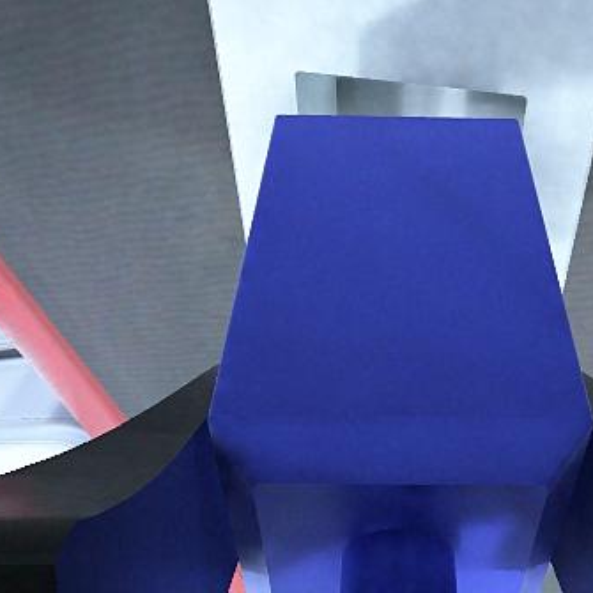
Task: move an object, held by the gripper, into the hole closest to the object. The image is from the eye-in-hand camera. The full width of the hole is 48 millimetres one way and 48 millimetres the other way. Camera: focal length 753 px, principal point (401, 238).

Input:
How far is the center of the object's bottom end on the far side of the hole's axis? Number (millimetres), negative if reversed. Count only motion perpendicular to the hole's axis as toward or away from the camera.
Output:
-3
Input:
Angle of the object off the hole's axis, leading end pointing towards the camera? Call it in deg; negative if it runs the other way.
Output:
-3
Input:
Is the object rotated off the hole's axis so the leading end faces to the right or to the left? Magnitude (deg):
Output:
Left, 11 deg
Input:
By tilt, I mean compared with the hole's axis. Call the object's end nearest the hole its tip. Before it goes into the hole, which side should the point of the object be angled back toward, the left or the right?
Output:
It should be angled back toward the right.
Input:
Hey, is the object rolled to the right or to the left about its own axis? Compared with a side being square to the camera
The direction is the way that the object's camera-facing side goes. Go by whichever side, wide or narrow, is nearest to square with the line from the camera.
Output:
Right
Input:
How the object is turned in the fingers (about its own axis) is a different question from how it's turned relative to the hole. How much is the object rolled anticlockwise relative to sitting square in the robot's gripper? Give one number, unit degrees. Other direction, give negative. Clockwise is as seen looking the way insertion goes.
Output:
0
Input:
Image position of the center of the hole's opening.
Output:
(406, 179)
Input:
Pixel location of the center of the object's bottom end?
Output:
(394, 207)
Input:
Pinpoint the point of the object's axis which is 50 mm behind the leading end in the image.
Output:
(396, 403)
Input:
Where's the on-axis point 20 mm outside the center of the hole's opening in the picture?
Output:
(387, 236)
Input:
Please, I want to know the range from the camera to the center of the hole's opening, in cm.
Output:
16.8 cm
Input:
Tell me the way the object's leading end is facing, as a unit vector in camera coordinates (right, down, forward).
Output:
[-0.01, -0.65, 0.76]
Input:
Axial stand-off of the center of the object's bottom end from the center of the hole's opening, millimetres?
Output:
13 mm
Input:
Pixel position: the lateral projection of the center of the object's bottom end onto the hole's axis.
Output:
(394, 216)
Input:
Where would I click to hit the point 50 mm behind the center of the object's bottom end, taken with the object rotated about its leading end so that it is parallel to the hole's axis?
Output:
(332, 399)
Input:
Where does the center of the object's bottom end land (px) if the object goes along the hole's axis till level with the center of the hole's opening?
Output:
(406, 170)
